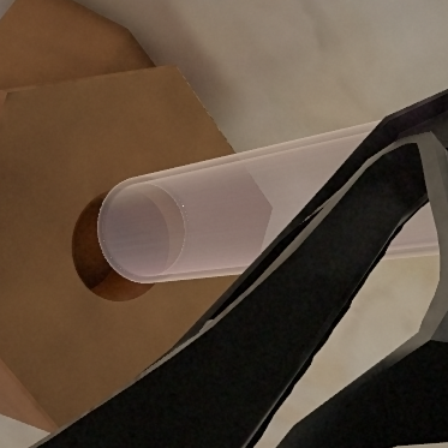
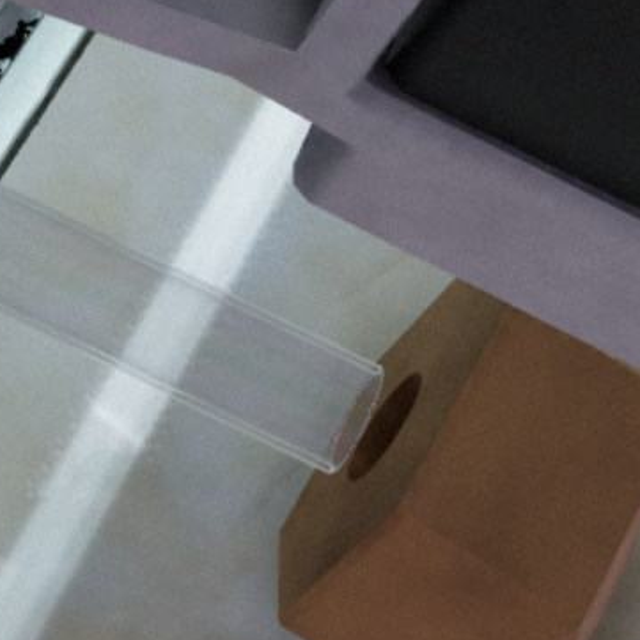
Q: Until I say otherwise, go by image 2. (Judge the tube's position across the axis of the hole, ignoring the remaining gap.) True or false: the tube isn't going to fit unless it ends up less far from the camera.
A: True
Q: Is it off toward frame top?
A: No
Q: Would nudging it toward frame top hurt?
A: No
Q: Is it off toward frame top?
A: No
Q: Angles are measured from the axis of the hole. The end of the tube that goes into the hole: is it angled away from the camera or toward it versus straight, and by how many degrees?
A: Toward the camera, 2°
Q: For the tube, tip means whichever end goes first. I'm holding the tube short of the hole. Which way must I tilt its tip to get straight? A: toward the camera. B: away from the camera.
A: B
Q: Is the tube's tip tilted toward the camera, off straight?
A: Yes.
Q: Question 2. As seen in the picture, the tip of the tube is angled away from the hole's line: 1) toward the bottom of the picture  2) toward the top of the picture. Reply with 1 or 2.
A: 2
